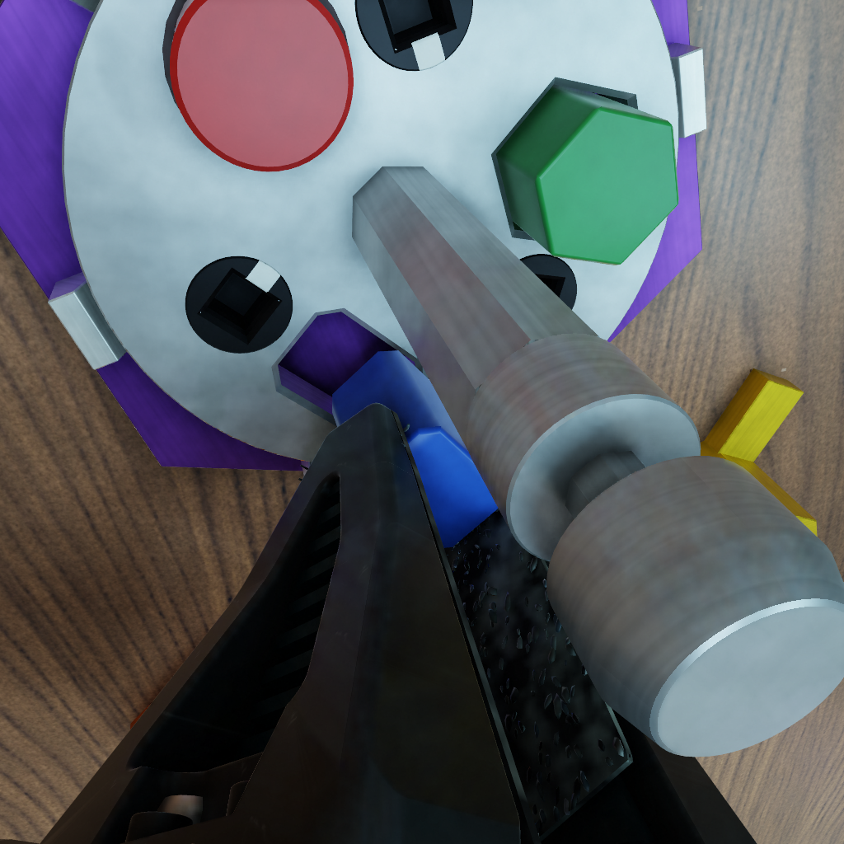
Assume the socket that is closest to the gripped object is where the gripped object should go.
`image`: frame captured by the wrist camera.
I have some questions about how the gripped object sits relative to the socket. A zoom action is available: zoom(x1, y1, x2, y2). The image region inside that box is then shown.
zoom(190, 150, 570, 530)
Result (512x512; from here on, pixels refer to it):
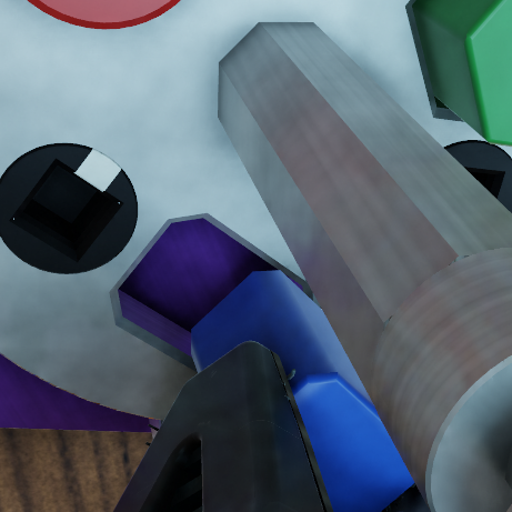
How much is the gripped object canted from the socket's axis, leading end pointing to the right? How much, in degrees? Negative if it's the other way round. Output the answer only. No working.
-1
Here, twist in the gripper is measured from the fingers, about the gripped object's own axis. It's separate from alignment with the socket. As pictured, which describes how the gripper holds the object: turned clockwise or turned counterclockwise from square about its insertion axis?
It's held turned clockwise from square.
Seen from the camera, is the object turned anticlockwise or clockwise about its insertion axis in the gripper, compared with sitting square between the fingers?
Clockwise
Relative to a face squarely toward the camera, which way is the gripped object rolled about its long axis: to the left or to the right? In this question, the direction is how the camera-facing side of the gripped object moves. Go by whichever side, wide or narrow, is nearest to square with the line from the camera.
Left
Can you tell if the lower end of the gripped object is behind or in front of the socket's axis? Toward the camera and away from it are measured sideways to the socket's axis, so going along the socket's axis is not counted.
Behind
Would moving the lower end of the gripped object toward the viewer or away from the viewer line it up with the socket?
Toward
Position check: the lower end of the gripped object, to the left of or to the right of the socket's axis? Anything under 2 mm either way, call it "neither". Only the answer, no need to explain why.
Right
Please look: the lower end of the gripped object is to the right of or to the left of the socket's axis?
Right
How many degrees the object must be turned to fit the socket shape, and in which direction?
8° counterclockwise
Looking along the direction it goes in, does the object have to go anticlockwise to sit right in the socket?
Yes
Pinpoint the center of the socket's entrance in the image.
[215, 305]
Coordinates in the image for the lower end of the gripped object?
[275, 345]
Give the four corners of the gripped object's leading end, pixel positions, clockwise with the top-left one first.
[176, 338], [265, 255], [368, 352], [284, 426]
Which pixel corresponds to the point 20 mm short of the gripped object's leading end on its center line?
[309, 414]
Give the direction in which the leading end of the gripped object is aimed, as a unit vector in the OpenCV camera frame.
[-0.27, -0.51, 0.82]
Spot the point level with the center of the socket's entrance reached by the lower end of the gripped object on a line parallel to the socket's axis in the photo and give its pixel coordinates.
[271, 335]
